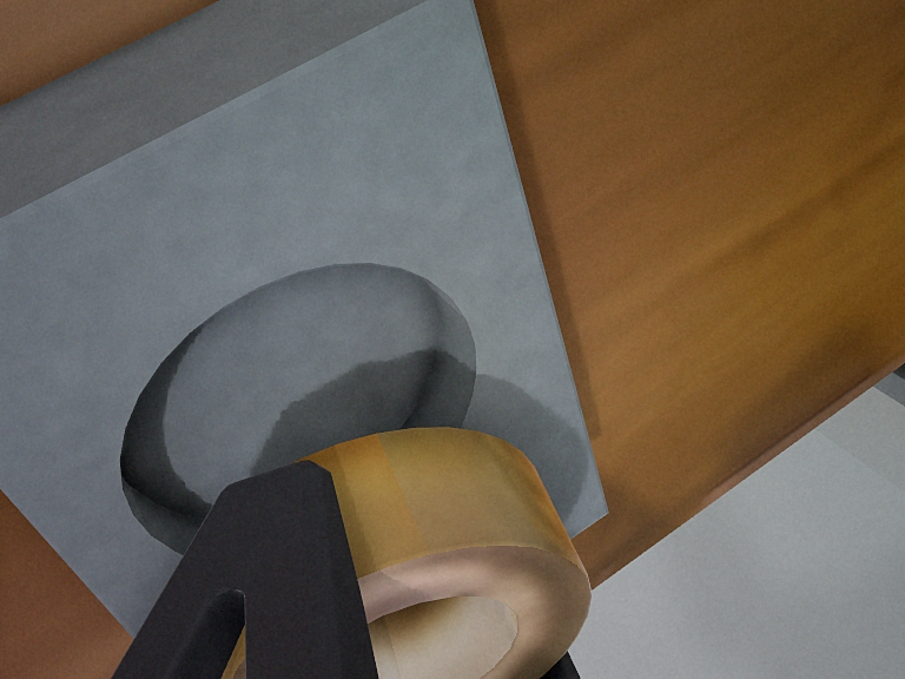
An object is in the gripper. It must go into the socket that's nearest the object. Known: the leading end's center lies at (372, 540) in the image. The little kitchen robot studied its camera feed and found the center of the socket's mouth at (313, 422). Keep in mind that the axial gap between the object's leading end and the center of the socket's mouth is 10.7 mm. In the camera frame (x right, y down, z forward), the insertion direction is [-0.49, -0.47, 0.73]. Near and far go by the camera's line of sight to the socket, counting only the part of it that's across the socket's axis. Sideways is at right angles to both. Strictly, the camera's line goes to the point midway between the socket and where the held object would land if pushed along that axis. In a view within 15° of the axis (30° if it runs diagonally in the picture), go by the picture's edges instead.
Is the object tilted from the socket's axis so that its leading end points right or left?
Right
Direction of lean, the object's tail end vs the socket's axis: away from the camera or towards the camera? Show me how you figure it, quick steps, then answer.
If it were straight, the object would be seen about 49° from end-on
It's seen about 55° from end-on
Its tail end leans 55 - 49 = 6° away from the camera, so its leading end points towards the camera
=> Away
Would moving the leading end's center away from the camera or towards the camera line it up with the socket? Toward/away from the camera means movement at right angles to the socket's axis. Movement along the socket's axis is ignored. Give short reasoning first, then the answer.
Leading end at (372, 540), socket at (313, 422)
Gap along the axis ≈ 10.7 mm
Pushed straight in, it lands at (339, 493)
Its miss has a component of 72.5 px away from the camera
Scale that way ≈ 5.39 px/mm
Offset = 72.5 / 5.39 = 13.5 mm
=> Towards
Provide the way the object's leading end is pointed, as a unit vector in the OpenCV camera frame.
[-0.30, -0.65, 0.70]
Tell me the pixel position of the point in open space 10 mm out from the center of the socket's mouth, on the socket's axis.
(344, 465)
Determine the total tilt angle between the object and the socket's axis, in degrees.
16°
